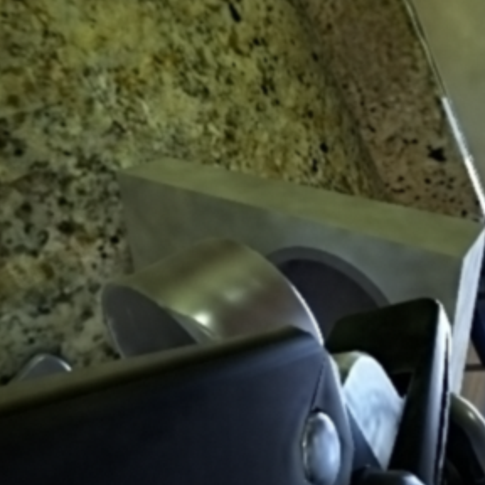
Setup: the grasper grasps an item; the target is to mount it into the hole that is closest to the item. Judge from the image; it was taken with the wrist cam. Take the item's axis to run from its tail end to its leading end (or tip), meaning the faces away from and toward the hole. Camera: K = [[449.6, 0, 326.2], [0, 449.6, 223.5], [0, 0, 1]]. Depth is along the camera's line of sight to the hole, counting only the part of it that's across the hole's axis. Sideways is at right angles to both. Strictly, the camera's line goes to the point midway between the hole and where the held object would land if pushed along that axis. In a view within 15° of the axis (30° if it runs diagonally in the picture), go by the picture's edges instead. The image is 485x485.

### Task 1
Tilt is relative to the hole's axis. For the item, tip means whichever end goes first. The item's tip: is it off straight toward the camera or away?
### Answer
Toward, by 10°.
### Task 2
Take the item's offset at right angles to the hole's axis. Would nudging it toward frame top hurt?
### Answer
Yes
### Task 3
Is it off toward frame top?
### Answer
Yes
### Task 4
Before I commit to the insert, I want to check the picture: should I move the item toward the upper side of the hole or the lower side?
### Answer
Move it toward the lower side in the picture.
